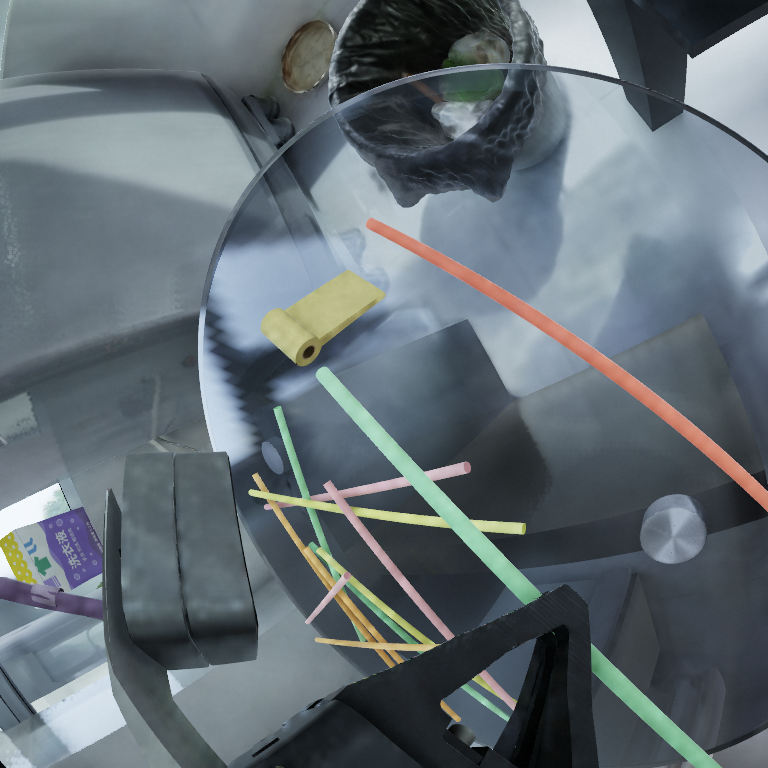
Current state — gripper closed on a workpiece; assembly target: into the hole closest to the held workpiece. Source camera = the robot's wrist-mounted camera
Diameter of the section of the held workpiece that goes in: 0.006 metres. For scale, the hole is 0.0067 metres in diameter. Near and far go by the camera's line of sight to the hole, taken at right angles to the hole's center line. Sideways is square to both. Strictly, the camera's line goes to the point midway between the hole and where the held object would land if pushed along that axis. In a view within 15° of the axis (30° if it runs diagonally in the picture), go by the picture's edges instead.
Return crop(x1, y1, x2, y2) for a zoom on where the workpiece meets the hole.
crop(250, 300, 390, 440)
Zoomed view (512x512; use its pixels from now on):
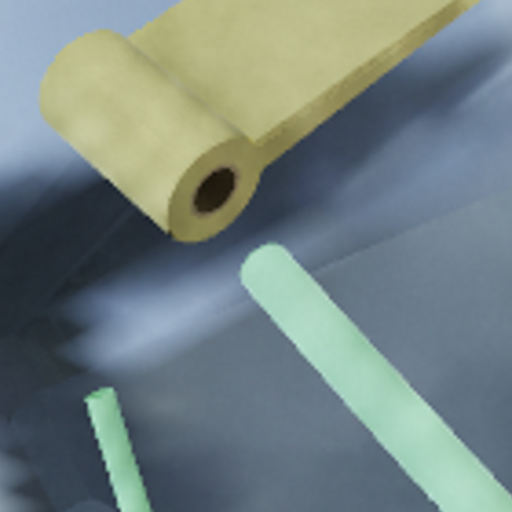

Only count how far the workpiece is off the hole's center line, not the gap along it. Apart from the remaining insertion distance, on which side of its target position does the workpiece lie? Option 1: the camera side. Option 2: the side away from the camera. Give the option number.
1

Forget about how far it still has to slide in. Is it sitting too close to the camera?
Yes

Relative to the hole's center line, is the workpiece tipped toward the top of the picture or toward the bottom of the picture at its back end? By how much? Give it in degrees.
6° down

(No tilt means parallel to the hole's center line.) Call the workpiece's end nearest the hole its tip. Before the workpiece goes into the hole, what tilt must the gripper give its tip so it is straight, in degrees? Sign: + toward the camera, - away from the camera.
+6°

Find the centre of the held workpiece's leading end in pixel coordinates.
(263, 265)

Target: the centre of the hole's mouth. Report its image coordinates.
(215, 191)

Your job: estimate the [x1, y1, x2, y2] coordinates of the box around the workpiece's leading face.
[240, 244, 285, 286]

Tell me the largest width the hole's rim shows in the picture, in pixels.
54

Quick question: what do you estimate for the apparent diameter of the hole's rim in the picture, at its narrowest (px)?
30

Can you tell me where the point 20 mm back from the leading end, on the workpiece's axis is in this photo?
(367, 382)

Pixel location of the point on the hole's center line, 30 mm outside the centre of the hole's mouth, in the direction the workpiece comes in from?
(384, 334)

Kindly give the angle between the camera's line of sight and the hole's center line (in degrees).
56

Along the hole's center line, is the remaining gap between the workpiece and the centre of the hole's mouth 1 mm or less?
No

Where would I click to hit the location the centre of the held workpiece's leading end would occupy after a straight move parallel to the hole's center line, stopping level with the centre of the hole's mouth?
(163, 179)
